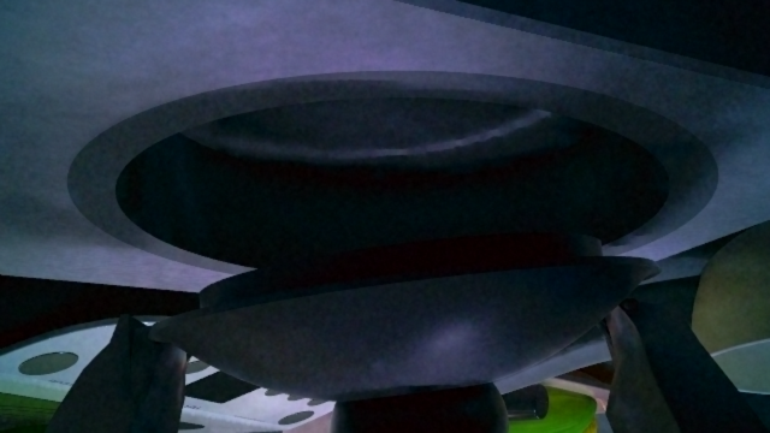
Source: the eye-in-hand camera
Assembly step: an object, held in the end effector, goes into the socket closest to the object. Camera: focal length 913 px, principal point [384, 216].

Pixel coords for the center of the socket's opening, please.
[392, 213]
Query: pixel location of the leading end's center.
[400, 273]
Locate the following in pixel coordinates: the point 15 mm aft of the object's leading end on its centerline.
[417, 401]
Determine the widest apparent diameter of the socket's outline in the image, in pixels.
551 px
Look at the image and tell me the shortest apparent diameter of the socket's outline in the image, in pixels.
181 px
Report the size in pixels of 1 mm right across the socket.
8.5
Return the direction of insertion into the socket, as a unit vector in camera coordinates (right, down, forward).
[-0.01, -0.95, 0.31]
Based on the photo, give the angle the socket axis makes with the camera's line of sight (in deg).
72 deg
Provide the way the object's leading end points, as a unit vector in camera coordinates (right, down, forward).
[-0.13, -0.98, 0.18]
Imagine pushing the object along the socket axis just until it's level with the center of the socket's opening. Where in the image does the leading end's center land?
[399, 223]
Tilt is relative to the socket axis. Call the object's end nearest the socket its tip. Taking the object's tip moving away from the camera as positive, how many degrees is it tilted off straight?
-8°
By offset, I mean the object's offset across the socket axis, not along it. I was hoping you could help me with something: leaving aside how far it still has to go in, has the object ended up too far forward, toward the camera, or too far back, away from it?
back
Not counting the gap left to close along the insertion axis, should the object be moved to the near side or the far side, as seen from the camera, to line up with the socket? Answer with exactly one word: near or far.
near
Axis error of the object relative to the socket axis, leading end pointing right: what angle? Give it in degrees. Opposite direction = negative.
-7
